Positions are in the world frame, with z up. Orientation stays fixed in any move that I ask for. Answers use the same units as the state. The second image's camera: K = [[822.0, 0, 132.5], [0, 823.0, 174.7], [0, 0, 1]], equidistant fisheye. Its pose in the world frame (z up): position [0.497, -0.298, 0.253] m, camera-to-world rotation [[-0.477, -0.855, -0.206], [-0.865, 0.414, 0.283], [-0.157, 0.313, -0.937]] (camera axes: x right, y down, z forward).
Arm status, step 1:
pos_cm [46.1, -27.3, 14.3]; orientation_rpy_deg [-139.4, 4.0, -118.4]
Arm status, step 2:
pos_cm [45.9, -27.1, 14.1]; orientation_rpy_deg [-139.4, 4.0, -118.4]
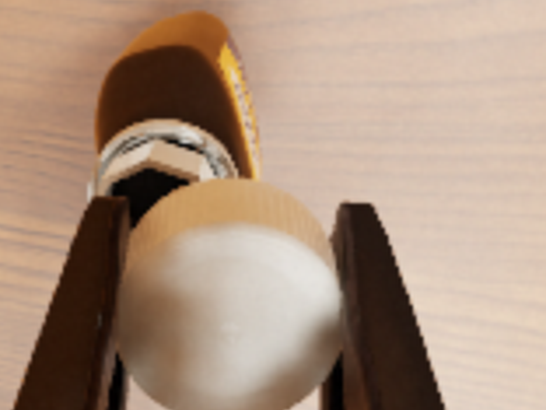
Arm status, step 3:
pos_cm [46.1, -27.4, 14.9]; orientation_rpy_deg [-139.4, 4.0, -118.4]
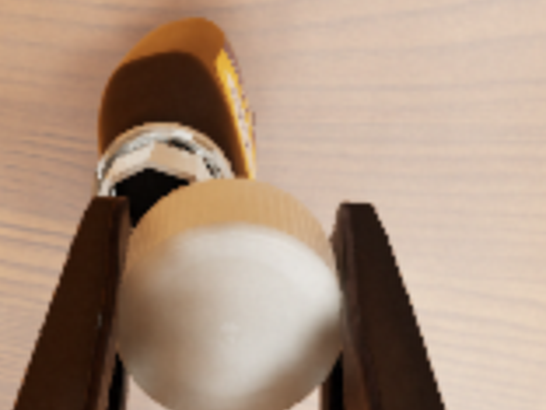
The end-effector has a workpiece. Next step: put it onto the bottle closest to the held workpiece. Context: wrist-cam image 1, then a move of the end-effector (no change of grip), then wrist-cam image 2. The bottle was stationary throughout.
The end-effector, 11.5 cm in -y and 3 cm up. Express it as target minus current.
[0.0, -11.5, 3.0]

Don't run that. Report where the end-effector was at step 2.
[45.9, -27.1, 14.1]
